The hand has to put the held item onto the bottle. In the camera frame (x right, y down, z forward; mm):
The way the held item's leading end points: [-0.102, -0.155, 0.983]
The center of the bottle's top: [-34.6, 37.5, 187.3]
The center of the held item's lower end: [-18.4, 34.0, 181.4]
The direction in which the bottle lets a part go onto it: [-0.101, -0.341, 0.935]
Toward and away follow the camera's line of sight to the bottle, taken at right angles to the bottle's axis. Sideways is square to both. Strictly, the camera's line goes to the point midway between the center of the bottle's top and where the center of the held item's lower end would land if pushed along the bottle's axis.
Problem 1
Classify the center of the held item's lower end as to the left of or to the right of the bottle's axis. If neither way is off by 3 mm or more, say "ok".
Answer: right
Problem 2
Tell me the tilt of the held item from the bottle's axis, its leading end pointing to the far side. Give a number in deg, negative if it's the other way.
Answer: +11.0
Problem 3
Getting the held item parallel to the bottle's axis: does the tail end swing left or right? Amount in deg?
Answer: right, 1.0°
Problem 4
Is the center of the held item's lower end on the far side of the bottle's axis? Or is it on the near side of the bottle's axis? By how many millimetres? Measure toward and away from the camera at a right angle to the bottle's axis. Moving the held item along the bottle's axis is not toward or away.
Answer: near side, 6.9 mm
